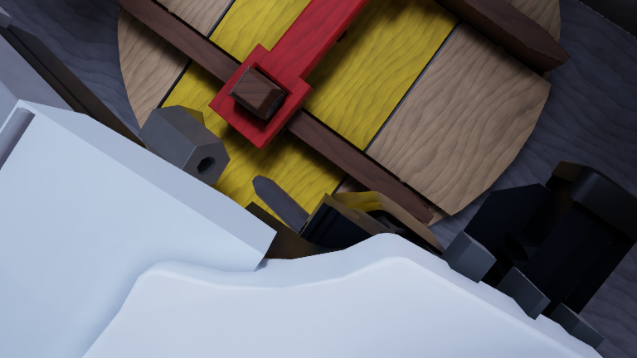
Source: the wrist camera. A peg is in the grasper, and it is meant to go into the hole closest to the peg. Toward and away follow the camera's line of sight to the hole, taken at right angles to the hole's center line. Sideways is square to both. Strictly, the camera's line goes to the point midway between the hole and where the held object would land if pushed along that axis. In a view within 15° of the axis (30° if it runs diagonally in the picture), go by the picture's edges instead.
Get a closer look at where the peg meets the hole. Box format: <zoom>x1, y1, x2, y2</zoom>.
<zoom>190, 120, 340, 270</zoom>
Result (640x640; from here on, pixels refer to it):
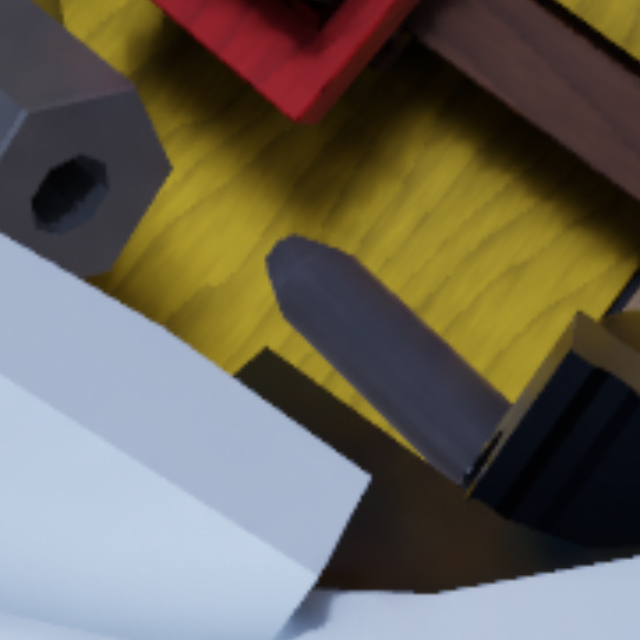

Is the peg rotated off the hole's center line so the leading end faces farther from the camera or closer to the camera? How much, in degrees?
farther, 5°

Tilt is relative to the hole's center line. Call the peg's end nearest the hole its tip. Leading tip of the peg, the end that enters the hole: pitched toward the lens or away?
Away

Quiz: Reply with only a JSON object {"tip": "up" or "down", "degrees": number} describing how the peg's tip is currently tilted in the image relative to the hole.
{"tip": "up", "degrees": 3}

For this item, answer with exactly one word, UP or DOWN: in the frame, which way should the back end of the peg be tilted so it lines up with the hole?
UP
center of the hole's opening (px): (70, 195)
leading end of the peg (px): (285, 254)
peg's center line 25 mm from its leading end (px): (462, 425)
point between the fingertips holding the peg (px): (638, 584)
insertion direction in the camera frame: [-0.67, -0.51, 0.54]
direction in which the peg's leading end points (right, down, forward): [-0.60, -0.52, 0.61]
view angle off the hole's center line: 48°
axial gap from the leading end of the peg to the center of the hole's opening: 24.9 mm
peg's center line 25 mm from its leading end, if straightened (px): (486, 421)
